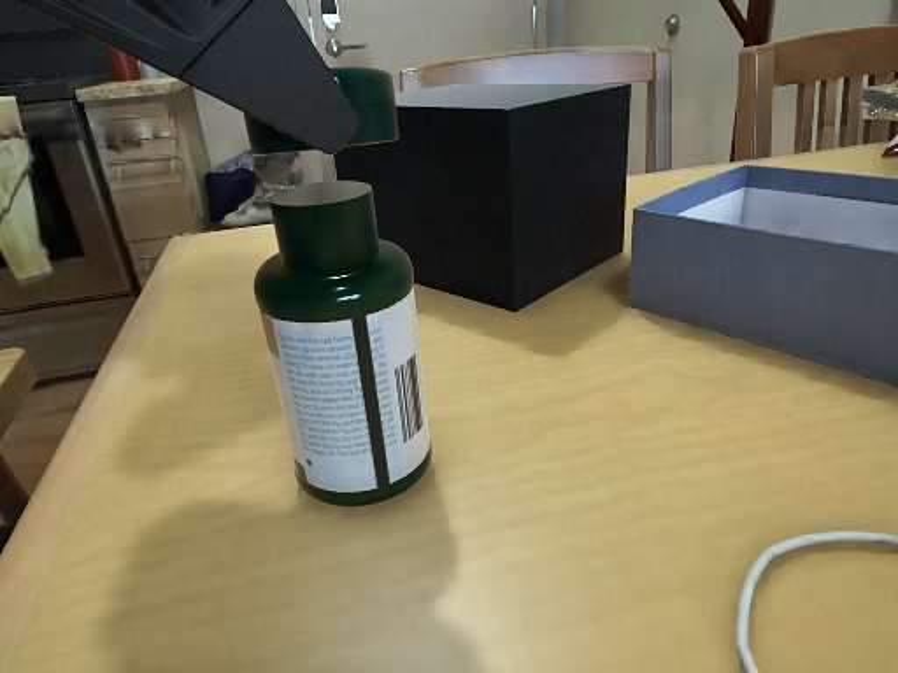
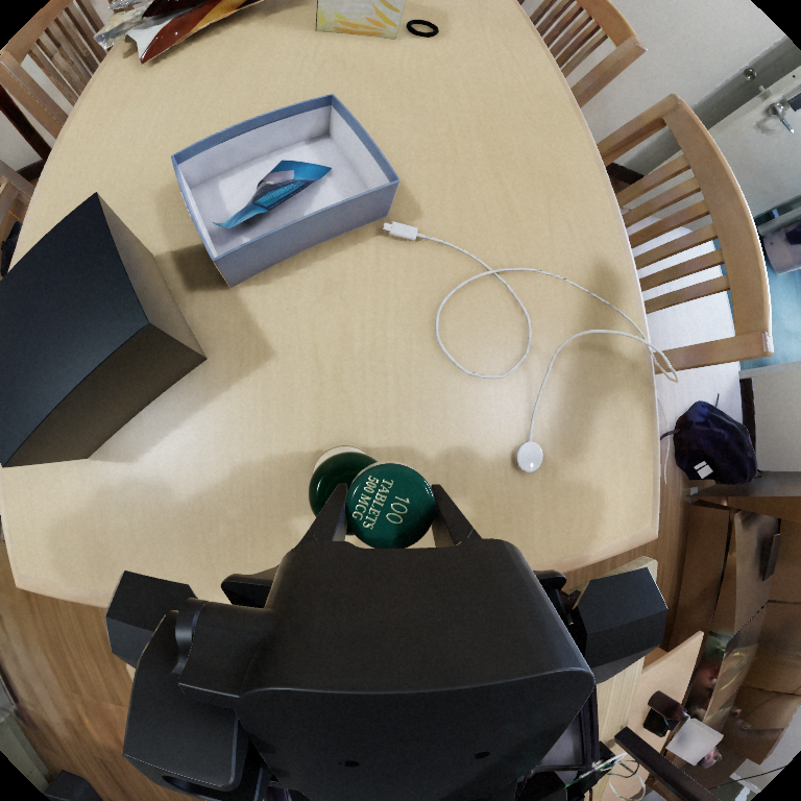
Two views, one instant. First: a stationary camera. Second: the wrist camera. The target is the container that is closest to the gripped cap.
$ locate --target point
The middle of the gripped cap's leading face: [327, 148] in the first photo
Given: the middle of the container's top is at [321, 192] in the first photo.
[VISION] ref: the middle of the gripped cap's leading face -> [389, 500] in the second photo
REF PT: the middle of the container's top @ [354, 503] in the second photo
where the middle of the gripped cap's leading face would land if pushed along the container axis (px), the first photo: [335, 202]
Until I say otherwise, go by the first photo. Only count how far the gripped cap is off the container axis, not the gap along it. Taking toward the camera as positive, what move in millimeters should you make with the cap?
-15 mm
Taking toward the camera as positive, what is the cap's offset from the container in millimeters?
15 mm
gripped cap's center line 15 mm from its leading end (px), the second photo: [390, 507]
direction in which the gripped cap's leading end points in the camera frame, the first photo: [0.10, 0.94, 0.32]
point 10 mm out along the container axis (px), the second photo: [356, 507]
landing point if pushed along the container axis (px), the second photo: [384, 495]
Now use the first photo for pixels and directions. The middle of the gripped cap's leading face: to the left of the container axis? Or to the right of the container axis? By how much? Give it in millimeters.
right, 4 mm
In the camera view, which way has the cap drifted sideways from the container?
To the right
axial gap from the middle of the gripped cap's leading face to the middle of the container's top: 15 mm
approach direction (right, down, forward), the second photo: [-0.20, 0.08, 0.98]
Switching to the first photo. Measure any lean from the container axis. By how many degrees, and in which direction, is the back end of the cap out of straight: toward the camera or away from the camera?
8°, away from the camera
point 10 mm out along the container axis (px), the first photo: [315, 158]
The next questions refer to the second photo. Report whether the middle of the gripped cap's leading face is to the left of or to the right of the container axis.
right
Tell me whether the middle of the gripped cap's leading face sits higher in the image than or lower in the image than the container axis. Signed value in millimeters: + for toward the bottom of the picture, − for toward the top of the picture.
-4
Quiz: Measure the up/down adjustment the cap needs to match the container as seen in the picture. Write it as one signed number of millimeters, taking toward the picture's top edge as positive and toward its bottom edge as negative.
-4 mm
